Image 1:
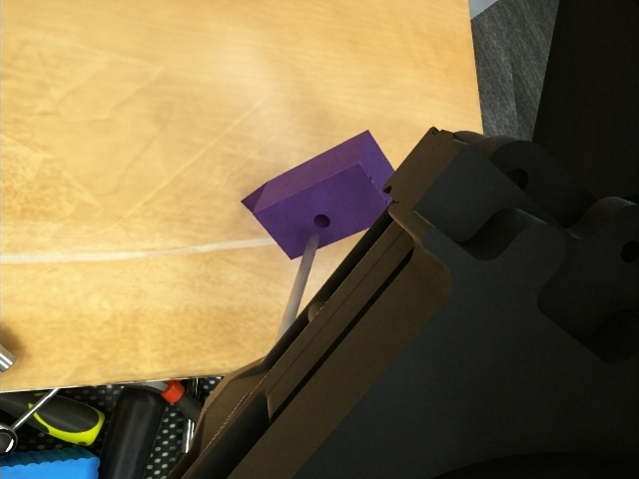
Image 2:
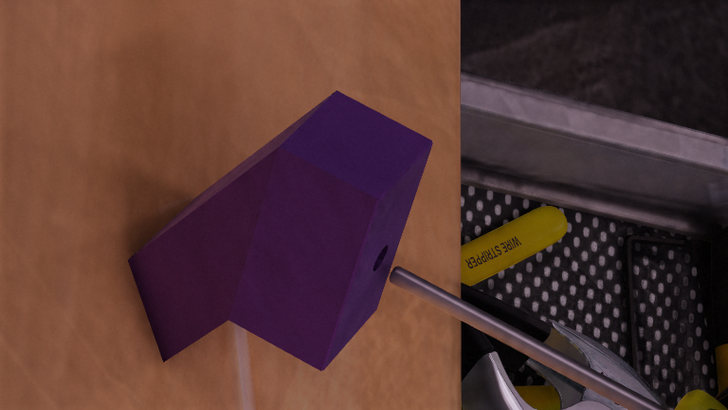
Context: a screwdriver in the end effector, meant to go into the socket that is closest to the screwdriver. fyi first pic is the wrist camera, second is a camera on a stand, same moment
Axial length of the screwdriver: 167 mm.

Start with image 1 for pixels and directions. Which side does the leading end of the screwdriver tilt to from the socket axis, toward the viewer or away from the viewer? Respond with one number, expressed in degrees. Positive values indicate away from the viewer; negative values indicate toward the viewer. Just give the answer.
1

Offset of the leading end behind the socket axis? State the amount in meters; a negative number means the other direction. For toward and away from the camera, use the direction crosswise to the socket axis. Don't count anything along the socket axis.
0.007
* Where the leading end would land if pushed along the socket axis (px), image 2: [381, 267]
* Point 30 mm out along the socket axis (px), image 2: [486, 315]
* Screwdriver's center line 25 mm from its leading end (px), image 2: [479, 318]
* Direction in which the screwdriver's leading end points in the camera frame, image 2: [-0.86, -0.45, 0.24]
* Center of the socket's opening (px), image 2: [380, 258]
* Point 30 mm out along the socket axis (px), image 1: [307, 266]
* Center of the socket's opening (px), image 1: [322, 221]
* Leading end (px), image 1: [315, 236]
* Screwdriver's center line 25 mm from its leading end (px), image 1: [303, 273]
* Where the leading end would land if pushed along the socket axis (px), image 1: [316, 231]

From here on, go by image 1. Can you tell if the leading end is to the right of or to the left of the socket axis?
Left
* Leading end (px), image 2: [392, 272]
